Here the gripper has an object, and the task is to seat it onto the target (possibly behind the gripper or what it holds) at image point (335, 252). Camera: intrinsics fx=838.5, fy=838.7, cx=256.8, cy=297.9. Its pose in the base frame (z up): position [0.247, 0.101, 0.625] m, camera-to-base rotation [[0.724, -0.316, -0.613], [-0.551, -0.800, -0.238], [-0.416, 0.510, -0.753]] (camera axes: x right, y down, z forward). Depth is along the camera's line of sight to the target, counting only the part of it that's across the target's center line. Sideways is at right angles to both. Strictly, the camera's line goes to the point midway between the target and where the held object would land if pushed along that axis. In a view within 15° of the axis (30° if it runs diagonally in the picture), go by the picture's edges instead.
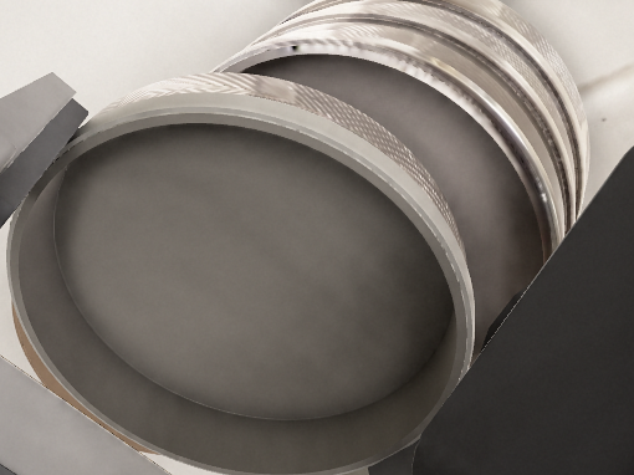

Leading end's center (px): (249, 273)
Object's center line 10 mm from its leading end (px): (234, 313)
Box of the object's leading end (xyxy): [46, 69, 467, 421]
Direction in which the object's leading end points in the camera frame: [0.21, -0.62, 0.76]
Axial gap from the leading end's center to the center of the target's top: 10.6 mm
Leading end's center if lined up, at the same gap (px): (311, 285)
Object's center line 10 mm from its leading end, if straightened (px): (220, 306)
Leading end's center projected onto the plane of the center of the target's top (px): (276, 241)
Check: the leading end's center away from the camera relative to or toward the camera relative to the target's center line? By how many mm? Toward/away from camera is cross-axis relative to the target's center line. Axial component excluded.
Away, 5.7 mm
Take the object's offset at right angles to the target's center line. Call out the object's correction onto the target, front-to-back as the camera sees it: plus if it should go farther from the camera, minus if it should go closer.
-5.7 mm
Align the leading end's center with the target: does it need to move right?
Yes
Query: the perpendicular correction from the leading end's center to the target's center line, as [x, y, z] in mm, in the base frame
[8.5, -5.9, 0.0]
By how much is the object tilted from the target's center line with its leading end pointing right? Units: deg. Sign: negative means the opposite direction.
-13
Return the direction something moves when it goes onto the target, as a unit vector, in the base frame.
[0.00, 0.00, -1.00]
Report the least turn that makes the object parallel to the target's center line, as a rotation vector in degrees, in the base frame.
[-12, -7, 0]
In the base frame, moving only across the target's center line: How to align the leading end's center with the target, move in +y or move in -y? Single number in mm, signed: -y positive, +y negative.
5.9
